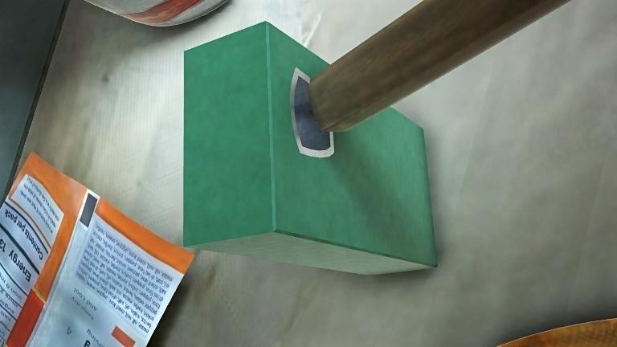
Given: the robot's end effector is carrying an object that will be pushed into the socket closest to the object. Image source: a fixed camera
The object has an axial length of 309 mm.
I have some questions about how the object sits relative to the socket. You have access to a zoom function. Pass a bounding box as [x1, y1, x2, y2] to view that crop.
[230, 0, 550, 320]
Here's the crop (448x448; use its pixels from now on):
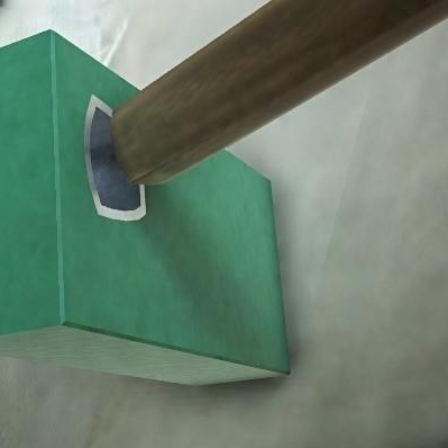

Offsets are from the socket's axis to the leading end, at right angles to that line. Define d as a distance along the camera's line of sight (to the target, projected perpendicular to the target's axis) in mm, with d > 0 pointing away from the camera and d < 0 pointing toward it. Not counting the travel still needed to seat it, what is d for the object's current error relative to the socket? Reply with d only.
3

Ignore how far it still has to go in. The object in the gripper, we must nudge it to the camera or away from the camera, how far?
To the camera, 3 mm.

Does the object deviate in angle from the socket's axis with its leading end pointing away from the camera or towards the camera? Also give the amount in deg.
6.0° away

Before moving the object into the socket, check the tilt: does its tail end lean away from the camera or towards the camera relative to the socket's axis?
Towards

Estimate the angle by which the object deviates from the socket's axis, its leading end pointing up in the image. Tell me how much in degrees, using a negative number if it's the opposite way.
-13.9

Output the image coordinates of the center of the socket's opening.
(115,163)

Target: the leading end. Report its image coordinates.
(134,153)

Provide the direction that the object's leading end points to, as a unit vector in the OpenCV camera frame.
[-0.71, 0.39, 0.59]

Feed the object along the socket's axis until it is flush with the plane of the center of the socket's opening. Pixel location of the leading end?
(121,156)

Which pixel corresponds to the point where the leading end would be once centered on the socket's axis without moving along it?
(129,160)
